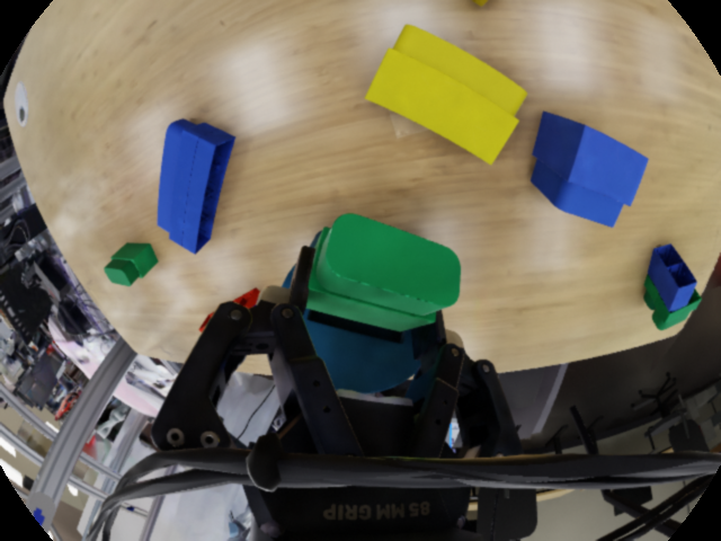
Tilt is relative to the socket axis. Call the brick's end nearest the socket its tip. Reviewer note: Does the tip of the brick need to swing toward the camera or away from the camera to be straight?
The tip needs to swing 3° toward the camera.

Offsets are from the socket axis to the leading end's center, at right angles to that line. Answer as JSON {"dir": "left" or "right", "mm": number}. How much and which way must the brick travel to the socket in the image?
{"dir": "right", "mm": 5.3}

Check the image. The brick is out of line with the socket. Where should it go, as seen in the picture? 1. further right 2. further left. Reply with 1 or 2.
1

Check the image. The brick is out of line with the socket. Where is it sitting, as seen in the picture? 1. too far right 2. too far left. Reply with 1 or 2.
2

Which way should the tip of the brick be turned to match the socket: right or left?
Right

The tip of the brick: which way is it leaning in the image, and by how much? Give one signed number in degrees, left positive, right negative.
13°

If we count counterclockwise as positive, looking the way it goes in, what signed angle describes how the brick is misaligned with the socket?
4°

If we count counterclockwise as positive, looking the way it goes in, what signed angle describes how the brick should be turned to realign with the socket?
-4°
